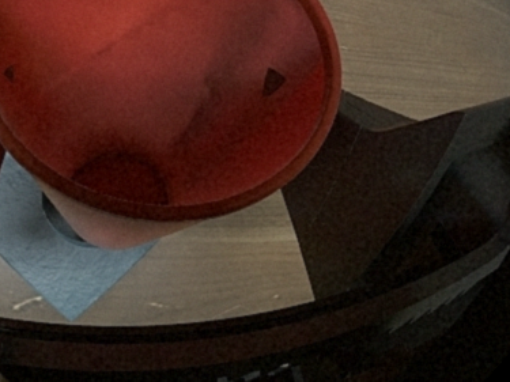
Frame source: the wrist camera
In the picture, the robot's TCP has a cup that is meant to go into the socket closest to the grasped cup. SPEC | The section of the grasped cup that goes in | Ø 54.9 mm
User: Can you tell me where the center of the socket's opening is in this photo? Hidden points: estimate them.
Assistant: (94, 198)
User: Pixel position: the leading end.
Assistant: (116, 200)
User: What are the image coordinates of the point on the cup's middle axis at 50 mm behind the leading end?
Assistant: (126, 169)
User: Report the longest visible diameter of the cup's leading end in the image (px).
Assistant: 104 px
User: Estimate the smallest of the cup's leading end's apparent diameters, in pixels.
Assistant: 96 px
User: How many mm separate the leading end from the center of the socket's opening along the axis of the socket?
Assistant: Hard to tell when looking along the axis: roughly 6 to 29 mm. A side view would help.
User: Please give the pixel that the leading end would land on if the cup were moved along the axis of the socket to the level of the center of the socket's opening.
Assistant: (108, 199)
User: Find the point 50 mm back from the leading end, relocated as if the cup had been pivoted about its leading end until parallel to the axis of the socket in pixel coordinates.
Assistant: (141, 203)
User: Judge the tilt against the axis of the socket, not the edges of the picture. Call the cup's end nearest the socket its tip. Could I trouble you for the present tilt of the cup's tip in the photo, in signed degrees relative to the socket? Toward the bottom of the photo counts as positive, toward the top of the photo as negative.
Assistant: +15.6°
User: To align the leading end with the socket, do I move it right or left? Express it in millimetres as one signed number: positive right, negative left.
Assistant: -7.6
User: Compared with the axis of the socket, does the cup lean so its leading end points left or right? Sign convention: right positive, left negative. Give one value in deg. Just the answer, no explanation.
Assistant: 6.0
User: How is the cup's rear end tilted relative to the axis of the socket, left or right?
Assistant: Left
